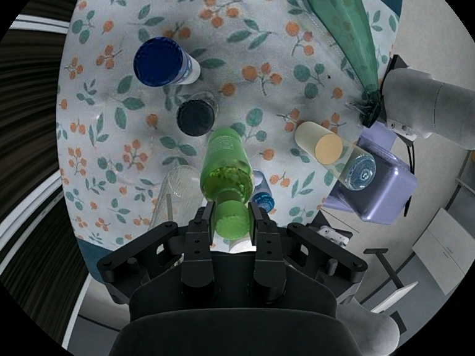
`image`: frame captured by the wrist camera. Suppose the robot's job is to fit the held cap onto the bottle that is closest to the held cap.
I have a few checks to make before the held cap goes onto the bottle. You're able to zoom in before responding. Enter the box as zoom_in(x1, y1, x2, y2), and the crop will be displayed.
zoom_in(190, 160, 290, 260)
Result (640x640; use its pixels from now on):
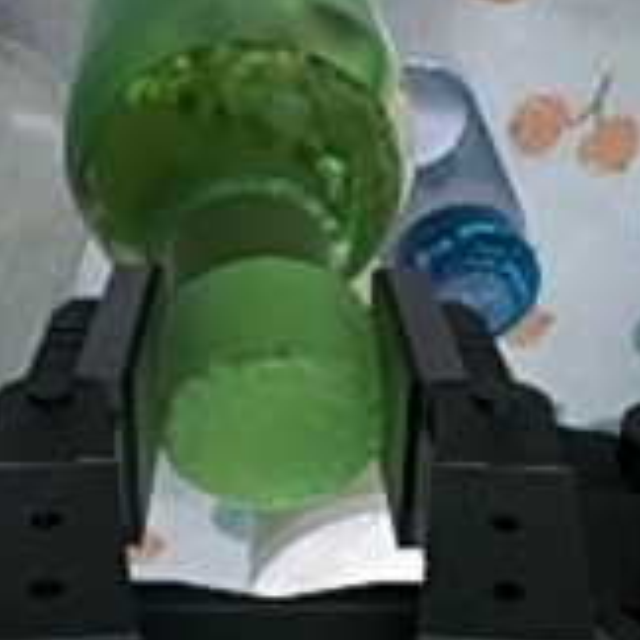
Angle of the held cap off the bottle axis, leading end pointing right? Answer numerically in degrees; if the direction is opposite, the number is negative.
1
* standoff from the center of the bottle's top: 8.0 mm
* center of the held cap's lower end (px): [266, 343]
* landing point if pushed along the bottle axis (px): [263, 307]
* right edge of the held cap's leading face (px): [374, 335]
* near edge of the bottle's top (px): [247, 259]
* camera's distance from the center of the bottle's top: 17.3 cm
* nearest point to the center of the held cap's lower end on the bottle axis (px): [256, 370]
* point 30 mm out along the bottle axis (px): [265, 485]
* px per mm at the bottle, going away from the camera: 5.4
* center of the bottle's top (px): [253, 333]
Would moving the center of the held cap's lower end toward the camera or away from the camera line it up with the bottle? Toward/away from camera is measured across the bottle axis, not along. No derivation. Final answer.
away
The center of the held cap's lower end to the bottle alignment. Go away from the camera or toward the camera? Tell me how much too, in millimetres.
away, 4.7 mm
